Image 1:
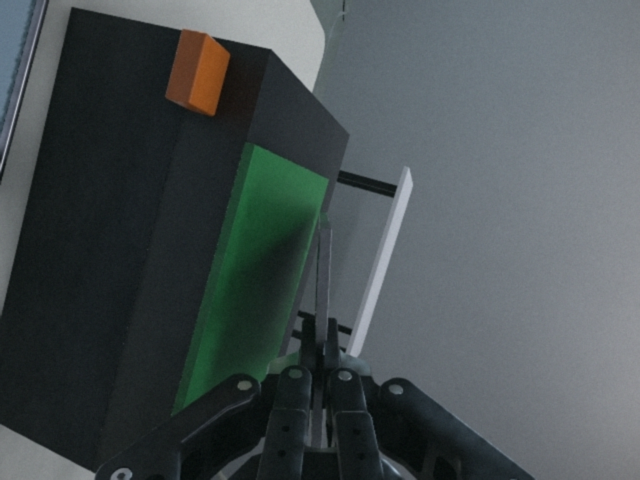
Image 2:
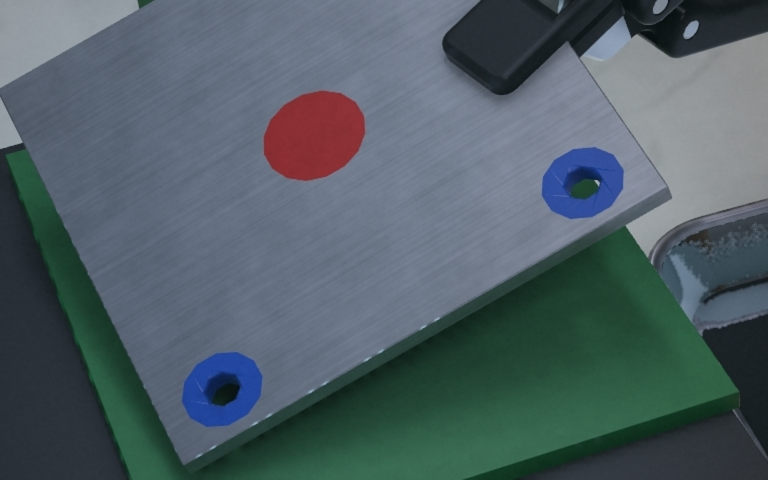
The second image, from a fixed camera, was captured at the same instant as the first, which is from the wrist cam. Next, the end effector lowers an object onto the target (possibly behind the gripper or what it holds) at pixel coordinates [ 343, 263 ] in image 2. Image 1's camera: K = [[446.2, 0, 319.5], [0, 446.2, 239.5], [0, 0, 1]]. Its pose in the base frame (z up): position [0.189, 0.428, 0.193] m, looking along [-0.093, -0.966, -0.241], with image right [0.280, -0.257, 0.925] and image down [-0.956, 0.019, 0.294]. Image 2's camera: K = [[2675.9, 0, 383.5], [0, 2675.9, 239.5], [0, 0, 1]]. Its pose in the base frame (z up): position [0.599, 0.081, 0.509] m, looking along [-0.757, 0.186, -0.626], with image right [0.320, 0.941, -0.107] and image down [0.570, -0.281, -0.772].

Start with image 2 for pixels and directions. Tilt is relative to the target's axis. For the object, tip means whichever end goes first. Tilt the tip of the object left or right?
Left

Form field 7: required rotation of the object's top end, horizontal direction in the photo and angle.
Right, 12°

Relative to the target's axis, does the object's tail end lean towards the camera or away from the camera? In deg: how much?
Towards, 17°

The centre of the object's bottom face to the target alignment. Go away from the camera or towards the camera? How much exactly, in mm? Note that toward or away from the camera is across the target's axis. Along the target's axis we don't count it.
Towards, 2.5 mm

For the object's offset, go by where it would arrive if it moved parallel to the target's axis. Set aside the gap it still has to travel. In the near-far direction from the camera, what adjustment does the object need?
Move it nearer the camera.

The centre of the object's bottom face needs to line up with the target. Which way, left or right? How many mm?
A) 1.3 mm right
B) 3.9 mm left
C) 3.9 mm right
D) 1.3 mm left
A

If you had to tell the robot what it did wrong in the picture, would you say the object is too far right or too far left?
I'd say it's too far left.

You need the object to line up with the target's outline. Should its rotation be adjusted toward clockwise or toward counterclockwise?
It should be adjusted toward clockwise.

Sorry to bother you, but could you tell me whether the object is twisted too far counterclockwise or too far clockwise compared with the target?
Counterclockwise

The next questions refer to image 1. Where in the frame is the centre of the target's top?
(263, 301)

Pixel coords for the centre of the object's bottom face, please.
(314, 324)

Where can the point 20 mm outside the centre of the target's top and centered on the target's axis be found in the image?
(294, 312)

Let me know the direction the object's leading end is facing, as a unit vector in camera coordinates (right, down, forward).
[-1.00, -0.04, -0.01]

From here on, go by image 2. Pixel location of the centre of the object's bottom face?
(320, 147)

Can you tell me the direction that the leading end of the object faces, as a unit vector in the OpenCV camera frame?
[0.27, 0.51, 0.82]

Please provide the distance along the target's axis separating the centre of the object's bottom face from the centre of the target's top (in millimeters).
32.9 mm

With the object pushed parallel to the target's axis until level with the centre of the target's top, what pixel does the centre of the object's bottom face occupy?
(337, 257)

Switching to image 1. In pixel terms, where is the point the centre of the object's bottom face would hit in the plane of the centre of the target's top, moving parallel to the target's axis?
(262, 305)
